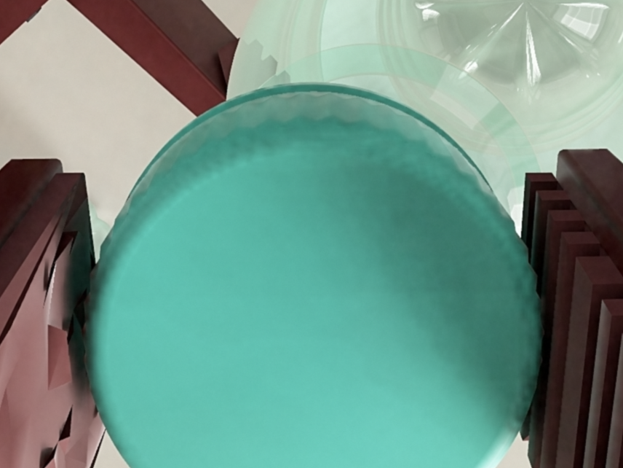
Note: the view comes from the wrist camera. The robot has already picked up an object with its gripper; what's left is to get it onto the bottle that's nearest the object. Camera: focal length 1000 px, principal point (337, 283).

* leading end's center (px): (312, 281)
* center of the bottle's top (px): (372, 221)
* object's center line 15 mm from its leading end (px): (315, 345)
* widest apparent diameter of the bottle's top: 347 px
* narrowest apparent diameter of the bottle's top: 320 px
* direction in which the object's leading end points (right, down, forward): [-0.03, -0.30, 0.95]
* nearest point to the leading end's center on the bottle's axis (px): (331, 278)
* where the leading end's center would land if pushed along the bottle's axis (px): (355, 224)
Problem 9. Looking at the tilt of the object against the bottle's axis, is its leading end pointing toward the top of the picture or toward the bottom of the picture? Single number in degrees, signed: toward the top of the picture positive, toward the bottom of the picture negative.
-5
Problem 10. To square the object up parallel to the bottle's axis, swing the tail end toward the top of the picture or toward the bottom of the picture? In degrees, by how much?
down, 5 degrees
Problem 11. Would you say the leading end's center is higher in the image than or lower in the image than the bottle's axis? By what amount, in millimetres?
lower, 0.5 mm
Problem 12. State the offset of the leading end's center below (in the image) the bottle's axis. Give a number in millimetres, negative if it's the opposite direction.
+0.5
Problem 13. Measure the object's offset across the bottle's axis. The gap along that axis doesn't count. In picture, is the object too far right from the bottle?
No
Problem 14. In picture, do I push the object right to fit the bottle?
Yes
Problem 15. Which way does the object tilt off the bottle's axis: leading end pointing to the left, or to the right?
left
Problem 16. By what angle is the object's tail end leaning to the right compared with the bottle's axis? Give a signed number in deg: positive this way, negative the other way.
+16
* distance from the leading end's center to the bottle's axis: 1.7 mm
